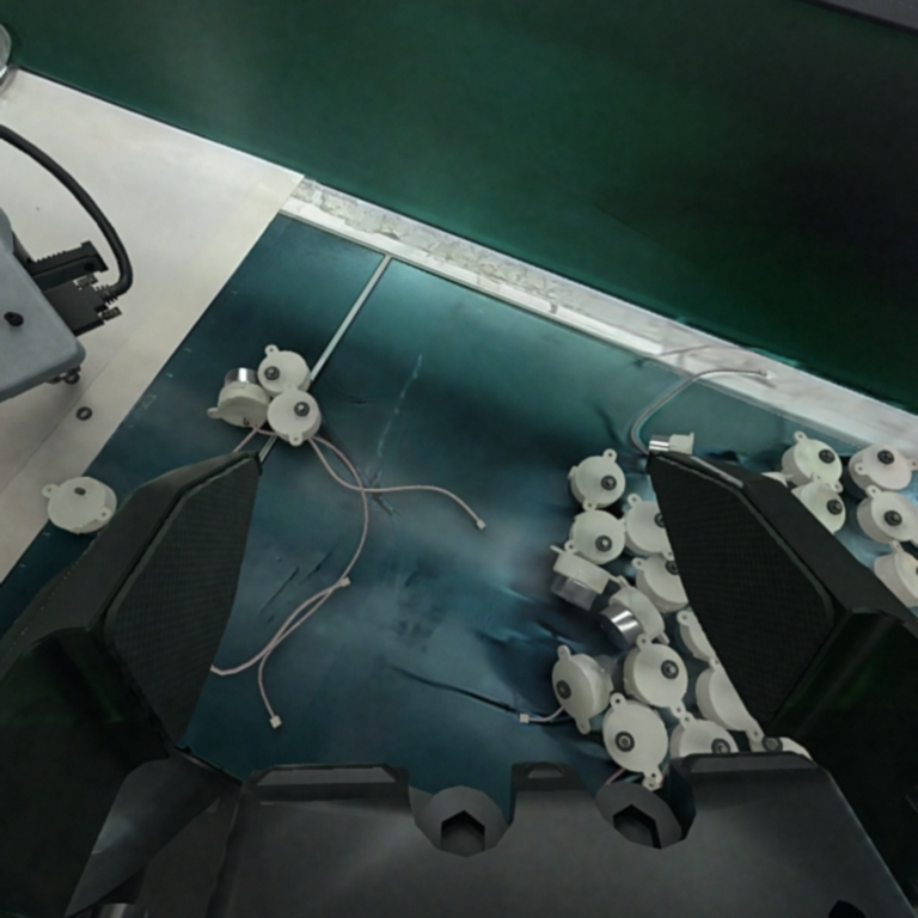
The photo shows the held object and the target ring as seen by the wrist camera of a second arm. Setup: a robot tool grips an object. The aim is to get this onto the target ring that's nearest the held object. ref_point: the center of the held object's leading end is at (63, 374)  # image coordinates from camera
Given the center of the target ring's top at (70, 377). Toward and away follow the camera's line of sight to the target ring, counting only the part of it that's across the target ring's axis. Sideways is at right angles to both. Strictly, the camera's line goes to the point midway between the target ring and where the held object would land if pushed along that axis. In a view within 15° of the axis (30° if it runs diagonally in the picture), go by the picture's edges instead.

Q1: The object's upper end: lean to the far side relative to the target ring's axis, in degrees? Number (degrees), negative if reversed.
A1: -8
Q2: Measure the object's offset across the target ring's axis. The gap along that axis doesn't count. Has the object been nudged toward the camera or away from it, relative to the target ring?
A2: Away from it
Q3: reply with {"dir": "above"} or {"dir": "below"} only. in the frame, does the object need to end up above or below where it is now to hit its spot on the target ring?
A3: {"dir": "above"}
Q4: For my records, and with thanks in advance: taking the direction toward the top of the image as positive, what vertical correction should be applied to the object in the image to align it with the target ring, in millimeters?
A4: +1.5 mm
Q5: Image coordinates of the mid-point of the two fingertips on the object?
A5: (64, 376)
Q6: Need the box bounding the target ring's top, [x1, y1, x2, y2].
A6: [63, 371, 78, 383]
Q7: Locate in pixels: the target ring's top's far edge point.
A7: (65, 373)
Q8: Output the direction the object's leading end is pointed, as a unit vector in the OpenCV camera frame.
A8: [-0.22, 0.35, 0.91]
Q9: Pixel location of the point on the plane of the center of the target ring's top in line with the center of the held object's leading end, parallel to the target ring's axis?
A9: (67, 377)
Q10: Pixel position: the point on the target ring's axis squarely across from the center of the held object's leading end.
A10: (67, 374)
